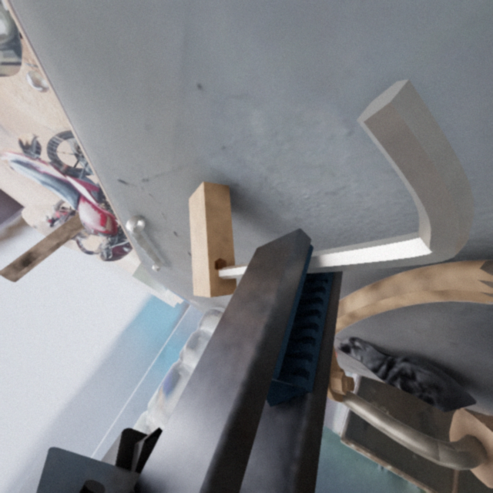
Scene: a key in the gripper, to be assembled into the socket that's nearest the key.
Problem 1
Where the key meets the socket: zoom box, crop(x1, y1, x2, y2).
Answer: crop(180, 220, 280, 320)
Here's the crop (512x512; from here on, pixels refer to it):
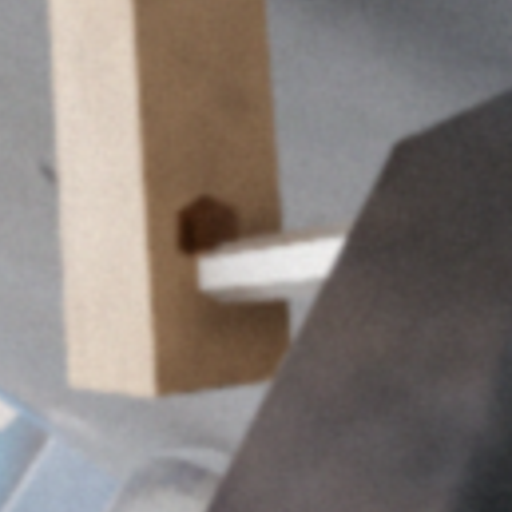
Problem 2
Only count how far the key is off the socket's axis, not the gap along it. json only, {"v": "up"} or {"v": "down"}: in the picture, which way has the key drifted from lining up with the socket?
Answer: {"v": "down"}
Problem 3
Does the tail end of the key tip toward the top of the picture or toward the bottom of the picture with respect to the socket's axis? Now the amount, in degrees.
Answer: 1° up
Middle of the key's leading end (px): (222, 273)
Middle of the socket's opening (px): (207, 229)
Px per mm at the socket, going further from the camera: 7.3
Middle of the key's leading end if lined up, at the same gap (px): (218, 227)
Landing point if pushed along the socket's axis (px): (211, 274)
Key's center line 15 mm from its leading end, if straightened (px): (278, 266)
